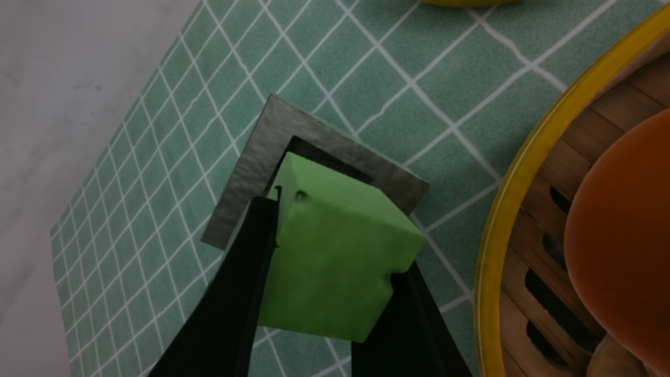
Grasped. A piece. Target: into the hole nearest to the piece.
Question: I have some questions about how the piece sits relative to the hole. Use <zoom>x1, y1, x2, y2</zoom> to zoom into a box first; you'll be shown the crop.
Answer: <zoom>170, 80, 450, 360</zoom>
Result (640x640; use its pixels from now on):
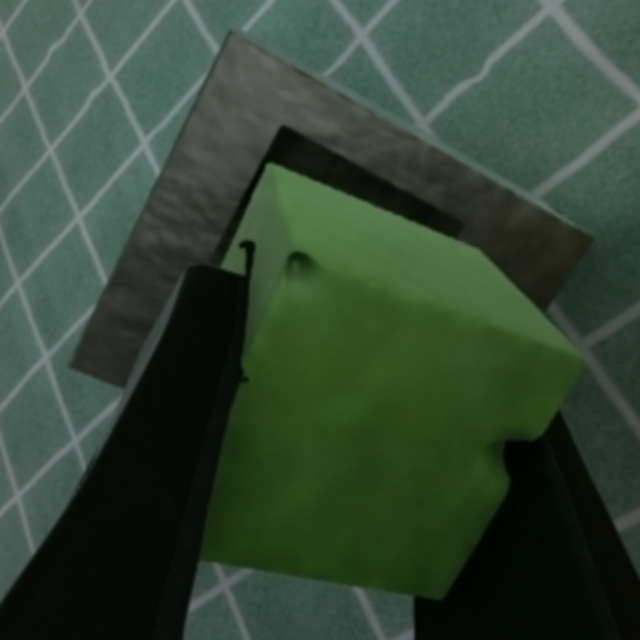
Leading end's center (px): [330, 312]
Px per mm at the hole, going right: 5.6
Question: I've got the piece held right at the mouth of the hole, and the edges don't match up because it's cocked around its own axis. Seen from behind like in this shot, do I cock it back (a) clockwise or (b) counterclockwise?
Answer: a
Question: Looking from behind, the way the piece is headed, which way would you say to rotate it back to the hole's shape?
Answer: Clockwise.
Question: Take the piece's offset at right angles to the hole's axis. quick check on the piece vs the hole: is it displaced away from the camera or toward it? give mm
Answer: toward the camera, 1.6 mm
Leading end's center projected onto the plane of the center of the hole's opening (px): [323, 258]
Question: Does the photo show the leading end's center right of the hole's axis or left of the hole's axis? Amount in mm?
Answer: Left, 0.6 mm
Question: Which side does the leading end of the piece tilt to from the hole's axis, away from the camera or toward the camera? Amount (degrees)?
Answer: Toward, 4.3°
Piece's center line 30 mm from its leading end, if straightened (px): [346, 435]
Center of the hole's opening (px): [327, 266]
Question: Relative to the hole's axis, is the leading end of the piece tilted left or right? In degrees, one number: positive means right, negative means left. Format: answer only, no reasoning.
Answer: -6.7
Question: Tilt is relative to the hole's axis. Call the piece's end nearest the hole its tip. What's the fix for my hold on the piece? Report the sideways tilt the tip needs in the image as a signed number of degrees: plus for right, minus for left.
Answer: 6.7°
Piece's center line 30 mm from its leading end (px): [382, 447]
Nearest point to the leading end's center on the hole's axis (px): [335, 321]
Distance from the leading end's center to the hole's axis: 1.8 mm
